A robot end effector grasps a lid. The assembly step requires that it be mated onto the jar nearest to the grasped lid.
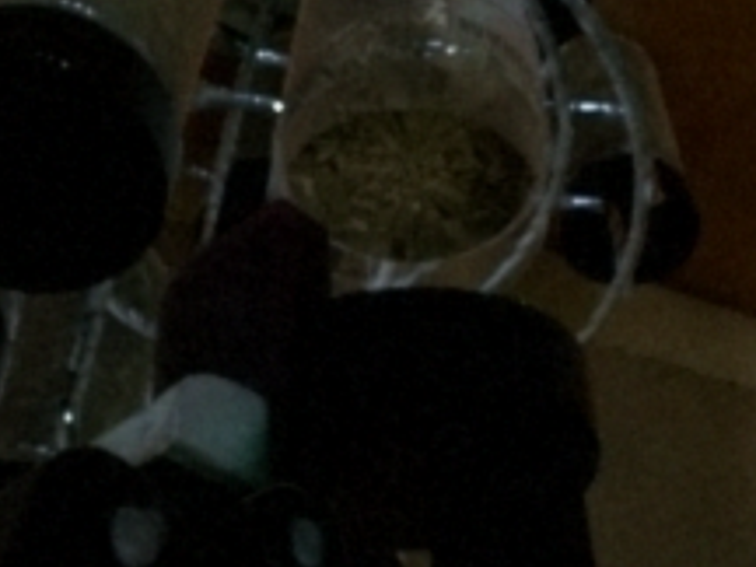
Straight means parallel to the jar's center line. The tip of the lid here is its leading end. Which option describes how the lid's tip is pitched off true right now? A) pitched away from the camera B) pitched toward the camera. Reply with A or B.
B
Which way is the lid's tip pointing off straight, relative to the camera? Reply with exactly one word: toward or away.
toward
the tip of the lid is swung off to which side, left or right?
left
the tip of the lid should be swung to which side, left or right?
right
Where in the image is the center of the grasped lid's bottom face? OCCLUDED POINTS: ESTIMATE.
(409, 391)
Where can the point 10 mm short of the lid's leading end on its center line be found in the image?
(412, 464)
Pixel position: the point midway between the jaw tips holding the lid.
(377, 342)
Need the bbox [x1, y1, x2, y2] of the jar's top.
[289, 69, 533, 262]
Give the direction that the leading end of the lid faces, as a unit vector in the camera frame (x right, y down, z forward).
[-0.07, -0.87, 0.49]
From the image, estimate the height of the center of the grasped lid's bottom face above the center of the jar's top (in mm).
45 mm
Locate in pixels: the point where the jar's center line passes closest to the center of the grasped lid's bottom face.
(407, 392)
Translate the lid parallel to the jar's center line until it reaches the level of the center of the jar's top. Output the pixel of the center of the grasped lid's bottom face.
(412, 171)
